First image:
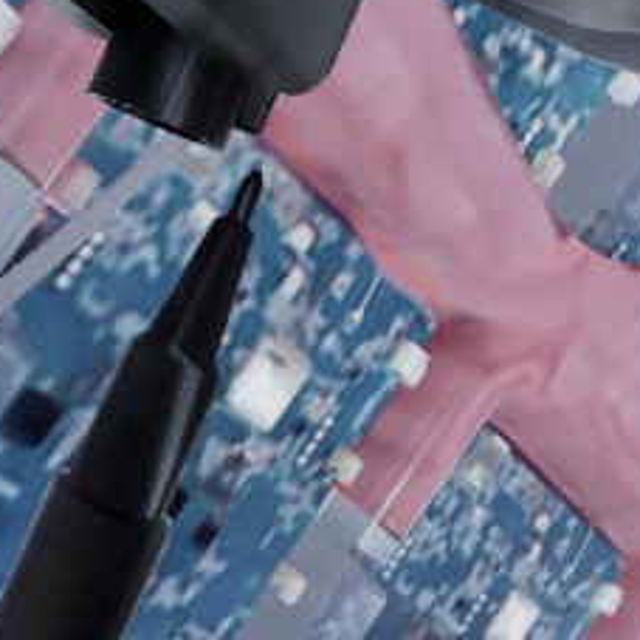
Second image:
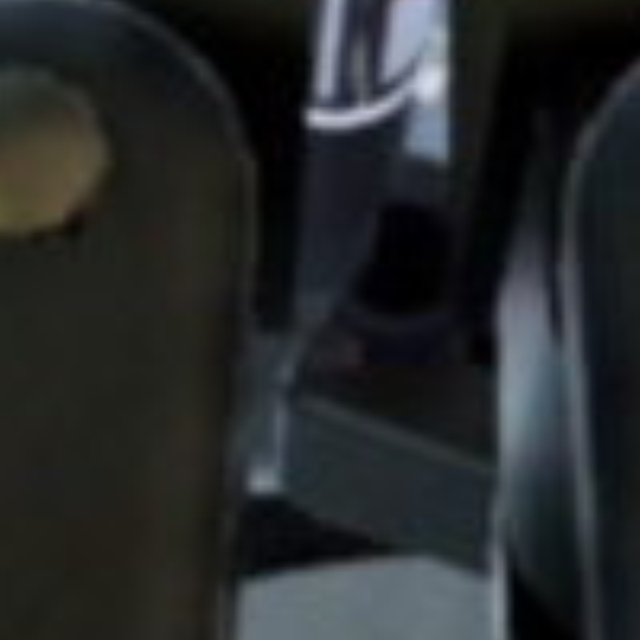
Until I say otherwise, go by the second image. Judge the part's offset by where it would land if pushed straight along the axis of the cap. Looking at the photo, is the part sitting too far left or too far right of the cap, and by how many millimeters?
Too far left, 6 mm
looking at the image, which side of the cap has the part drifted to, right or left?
left
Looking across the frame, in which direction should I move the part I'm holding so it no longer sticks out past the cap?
To the right.
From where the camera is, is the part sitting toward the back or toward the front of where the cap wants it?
front
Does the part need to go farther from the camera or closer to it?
Farther from the camera, by 6 mm.
